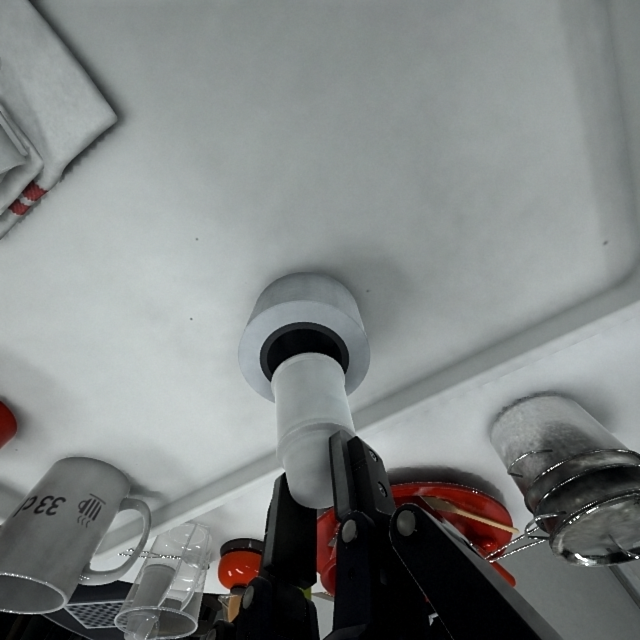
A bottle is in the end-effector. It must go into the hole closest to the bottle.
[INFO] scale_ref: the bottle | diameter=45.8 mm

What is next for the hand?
Tilt the bottle's back end 6.4 degrees left, pivoting on its leading end. Move the bottle 2.9 mm left and 10.2 mm closer to the camera. Then guide it straight in.

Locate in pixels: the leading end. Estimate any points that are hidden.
(308, 382)

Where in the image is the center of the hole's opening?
(304, 361)

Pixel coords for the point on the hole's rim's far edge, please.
(303, 390)

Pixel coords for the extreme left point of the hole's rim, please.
(266, 360)

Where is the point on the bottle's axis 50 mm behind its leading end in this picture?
(318, 452)

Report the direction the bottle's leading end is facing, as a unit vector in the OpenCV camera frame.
[-0.13, -0.49, 0.86]

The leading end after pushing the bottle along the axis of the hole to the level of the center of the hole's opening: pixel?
(308, 374)

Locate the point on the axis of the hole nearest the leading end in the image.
(304, 368)

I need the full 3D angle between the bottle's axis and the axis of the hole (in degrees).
6.5 degrees
